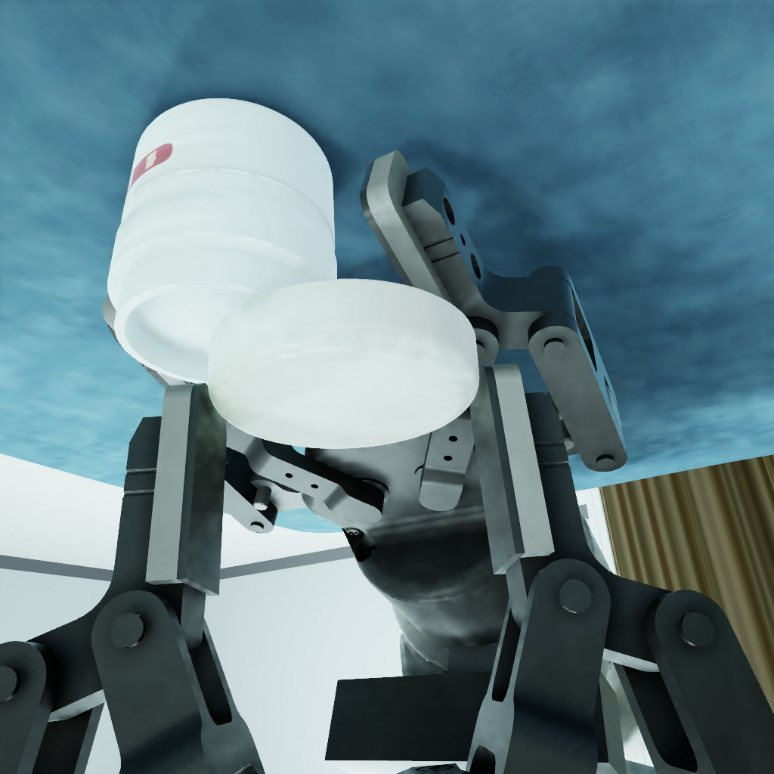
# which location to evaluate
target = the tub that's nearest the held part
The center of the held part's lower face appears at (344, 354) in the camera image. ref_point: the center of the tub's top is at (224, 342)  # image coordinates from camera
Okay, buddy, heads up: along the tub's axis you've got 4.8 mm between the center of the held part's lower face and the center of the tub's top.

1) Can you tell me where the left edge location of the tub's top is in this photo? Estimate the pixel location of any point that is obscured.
(116, 338)
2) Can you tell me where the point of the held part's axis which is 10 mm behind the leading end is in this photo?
(346, 397)
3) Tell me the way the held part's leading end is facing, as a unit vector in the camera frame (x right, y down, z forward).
[-0.06, -0.90, 0.42]
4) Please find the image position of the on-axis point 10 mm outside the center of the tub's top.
(220, 384)
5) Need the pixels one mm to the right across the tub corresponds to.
4.8
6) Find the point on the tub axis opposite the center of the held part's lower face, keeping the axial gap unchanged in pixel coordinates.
(222, 362)
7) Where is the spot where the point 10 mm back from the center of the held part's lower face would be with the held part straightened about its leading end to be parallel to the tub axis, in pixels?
(345, 396)
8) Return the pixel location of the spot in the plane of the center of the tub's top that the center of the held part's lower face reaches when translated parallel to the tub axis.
(344, 334)
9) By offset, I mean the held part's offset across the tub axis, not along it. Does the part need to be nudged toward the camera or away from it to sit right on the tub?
Away from it
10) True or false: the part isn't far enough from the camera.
True
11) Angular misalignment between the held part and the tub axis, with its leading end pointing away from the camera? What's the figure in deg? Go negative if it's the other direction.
-1
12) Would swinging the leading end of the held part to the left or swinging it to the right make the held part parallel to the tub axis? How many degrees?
1° right
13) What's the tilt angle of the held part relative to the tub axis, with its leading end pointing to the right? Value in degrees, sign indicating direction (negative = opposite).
-1
